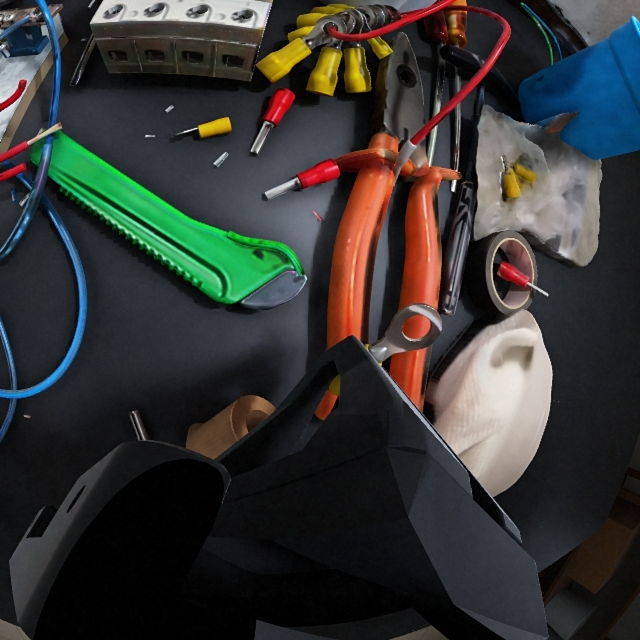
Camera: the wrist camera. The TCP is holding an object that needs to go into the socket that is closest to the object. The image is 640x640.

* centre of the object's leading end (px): [331, 381]
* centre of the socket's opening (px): [262, 427]
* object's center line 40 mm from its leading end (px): [426, 320]
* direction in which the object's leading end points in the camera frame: [-0.75, 0.55, 0.37]
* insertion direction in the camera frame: [-0.72, 0.56, 0.41]
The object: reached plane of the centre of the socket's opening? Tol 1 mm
no
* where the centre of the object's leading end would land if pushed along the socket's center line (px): [274, 417]
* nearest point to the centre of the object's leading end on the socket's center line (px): [321, 391]
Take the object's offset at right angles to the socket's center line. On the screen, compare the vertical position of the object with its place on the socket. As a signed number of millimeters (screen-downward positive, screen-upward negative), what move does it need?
+1 mm
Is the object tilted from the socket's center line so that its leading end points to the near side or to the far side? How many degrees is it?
near side, 3°
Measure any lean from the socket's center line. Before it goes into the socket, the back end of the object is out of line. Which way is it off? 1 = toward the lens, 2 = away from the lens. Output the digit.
2
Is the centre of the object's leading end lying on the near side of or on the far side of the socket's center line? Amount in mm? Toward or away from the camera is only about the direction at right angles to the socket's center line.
far side, 10 mm
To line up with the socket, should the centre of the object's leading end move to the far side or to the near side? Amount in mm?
near side, 10 mm
